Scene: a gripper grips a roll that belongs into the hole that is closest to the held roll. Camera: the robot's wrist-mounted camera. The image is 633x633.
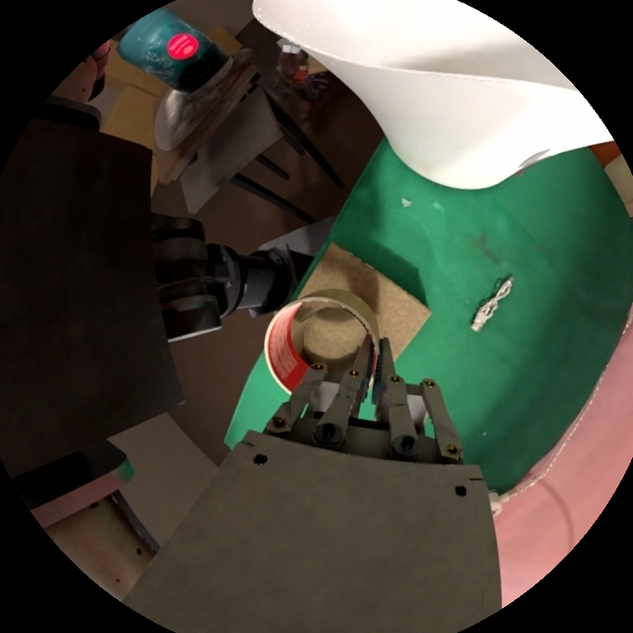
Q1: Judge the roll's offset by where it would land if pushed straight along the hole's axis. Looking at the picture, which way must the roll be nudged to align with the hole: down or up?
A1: Down
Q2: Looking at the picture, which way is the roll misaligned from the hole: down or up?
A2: Up
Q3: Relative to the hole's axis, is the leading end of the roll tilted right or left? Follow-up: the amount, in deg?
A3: Left, 8 degrees
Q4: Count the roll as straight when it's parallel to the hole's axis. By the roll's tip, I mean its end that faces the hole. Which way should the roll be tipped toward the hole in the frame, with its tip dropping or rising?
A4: dropping
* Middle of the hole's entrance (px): [329, 349]
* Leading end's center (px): [332, 335]
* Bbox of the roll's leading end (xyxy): [288, 288, 379, 377]
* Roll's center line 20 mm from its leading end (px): [327, 342]
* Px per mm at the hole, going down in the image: 1.0
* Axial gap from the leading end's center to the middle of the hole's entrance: 24.3 mm
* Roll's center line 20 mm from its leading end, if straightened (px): [324, 340]
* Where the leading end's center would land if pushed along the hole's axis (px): [340, 330]
